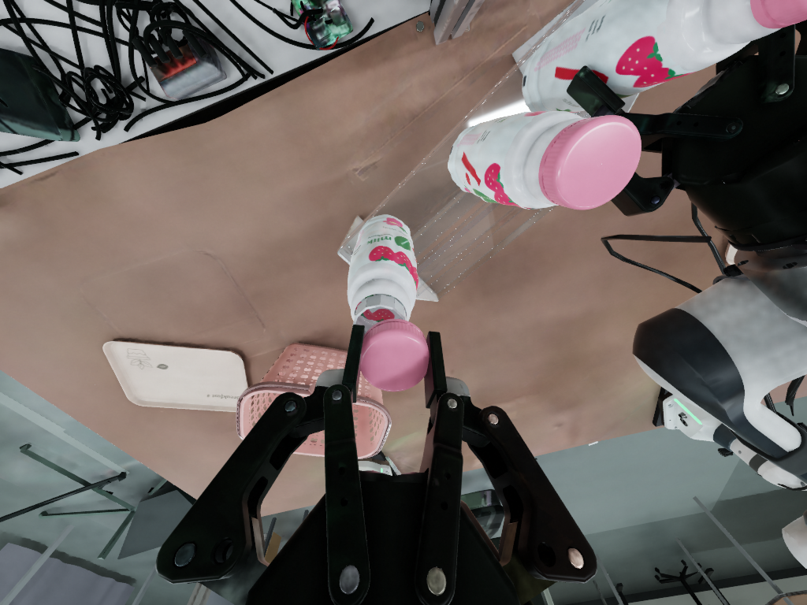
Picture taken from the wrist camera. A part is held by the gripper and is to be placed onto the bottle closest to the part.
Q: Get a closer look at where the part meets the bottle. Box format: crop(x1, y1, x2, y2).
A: crop(320, 240, 470, 390)
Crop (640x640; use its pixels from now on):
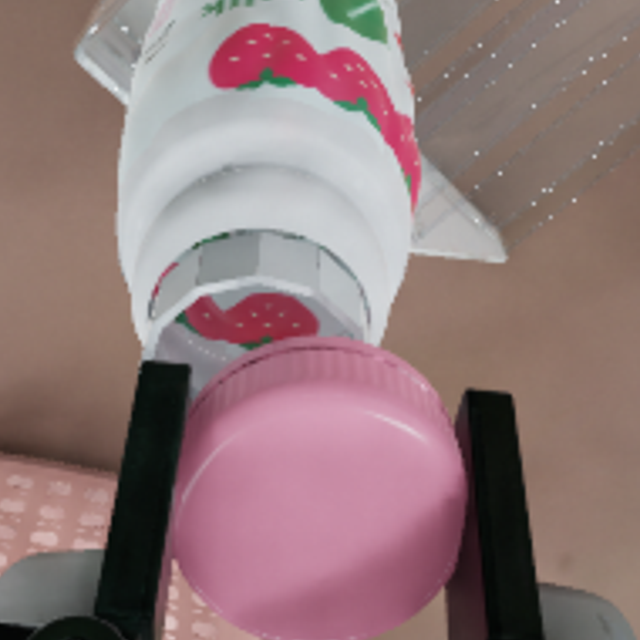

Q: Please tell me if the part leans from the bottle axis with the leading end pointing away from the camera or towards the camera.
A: away

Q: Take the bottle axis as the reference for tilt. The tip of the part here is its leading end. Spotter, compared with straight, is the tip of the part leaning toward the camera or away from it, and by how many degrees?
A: Away from the camera, 10.0°

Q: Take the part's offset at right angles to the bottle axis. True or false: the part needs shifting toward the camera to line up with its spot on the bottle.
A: True

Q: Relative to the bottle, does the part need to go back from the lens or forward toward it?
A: Forward toward the lens, 7.6 mm.
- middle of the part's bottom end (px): [317, 465]
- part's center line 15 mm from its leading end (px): [319, 523]
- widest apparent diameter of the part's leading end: 282 px
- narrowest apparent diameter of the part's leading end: 247 px
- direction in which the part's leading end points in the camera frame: [-0.05, -0.33, 0.94]
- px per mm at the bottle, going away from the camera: 5.6
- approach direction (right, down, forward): [-0.05, -0.49, 0.87]
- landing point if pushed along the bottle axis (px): [316, 418]
